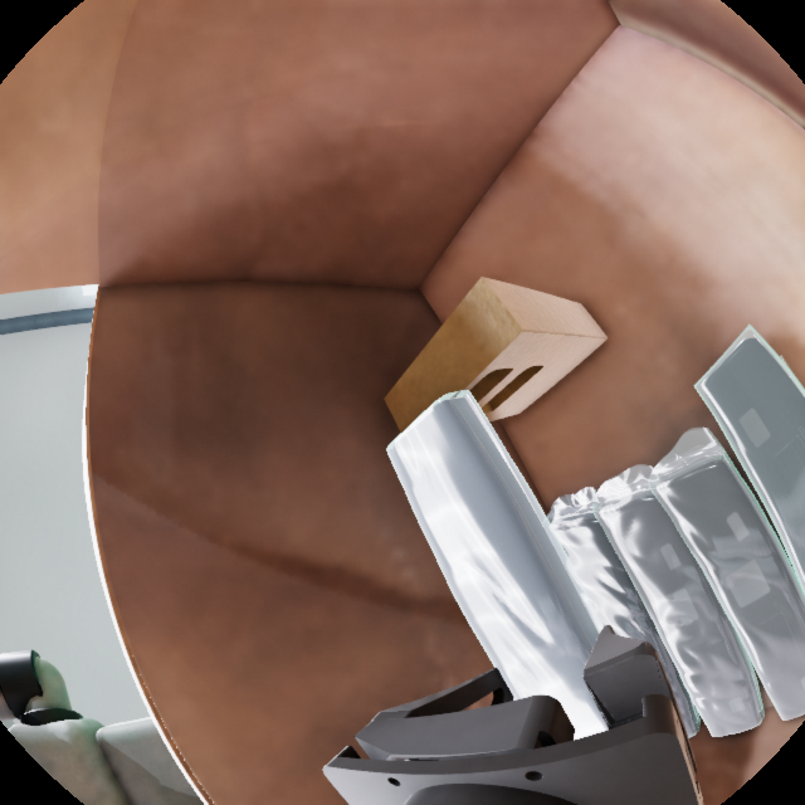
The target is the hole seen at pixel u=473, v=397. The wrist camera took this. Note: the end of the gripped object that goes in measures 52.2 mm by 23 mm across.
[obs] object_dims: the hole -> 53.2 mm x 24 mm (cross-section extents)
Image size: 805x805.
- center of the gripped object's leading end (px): (424, 421)
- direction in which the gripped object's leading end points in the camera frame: [-0.46, -0.82, 0.34]
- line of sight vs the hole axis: 74°
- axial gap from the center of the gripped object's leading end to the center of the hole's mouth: 5.6 mm
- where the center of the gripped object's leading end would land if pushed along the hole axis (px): (418, 412)
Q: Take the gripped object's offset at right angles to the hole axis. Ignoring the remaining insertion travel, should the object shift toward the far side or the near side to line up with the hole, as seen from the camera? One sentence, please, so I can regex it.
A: It should shift toward the far side.
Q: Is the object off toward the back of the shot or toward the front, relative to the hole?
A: Toward the front
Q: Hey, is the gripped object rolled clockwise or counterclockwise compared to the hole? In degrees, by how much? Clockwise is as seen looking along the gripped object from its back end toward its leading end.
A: 5° clockwise
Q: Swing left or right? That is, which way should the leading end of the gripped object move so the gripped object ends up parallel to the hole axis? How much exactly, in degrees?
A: 1° right
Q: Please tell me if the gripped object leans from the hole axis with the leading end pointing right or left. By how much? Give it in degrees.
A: 1° left
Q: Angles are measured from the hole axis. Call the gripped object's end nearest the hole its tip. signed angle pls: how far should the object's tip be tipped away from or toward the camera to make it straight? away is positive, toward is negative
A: +2°
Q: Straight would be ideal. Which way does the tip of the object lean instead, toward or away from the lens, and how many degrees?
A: Toward the lens, 2°
